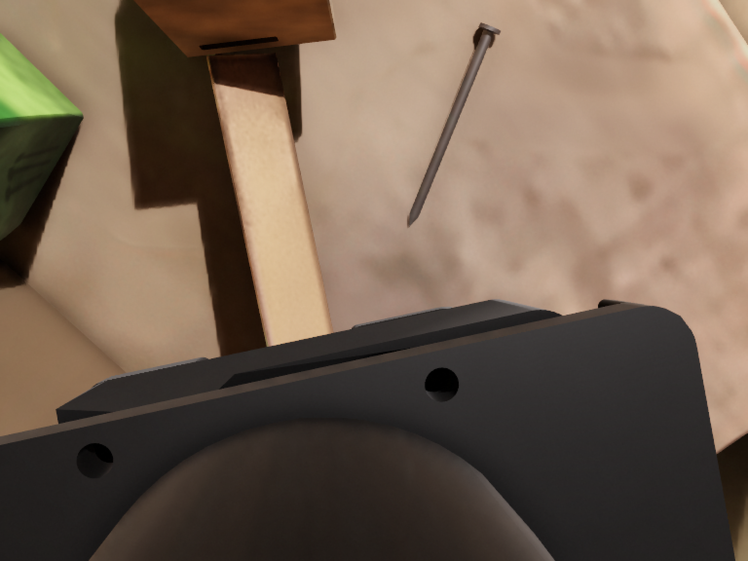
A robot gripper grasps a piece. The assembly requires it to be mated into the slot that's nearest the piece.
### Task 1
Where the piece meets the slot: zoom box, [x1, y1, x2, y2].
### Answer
[140, 10, 430, 300]
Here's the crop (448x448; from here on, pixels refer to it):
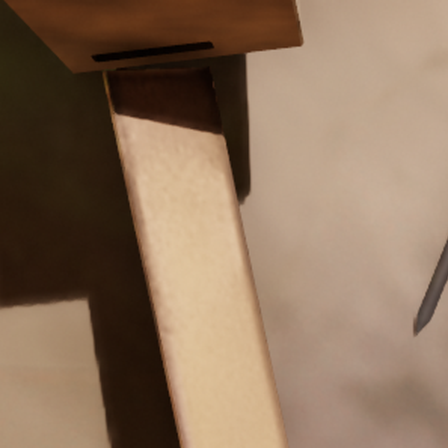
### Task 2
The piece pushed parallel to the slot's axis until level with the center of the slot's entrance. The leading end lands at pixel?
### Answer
(155, 51)
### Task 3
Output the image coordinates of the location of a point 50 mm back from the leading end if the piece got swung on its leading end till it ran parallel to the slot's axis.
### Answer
(192, 365)
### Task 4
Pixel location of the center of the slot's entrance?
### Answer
(152, 51)
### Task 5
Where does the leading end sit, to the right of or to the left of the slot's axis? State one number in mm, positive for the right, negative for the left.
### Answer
0.4
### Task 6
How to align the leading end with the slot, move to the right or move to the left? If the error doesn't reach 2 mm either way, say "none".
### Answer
none
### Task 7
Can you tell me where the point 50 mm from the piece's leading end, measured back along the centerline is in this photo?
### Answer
(217, 361)
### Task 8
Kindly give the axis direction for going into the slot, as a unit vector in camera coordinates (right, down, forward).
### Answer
[-0.11, -0.99, -0.03]
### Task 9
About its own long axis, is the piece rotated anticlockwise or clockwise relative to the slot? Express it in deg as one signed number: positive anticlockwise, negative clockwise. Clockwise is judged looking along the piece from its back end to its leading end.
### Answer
-29
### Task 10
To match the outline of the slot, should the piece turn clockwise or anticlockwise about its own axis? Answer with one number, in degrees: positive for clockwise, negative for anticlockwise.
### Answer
-29
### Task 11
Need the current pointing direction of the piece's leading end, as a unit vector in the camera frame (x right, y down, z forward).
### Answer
[-0.20, -0.98, -0.02]
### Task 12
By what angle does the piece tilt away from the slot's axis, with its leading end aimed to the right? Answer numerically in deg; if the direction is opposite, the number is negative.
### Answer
-5
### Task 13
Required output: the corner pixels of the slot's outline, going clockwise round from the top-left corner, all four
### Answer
(89, 55), (211, 40), (214, 48), (95, 62)
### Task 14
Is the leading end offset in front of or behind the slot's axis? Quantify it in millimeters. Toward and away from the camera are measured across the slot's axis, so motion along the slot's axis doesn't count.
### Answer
0.0 mm
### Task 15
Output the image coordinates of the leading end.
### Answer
(157, 70)
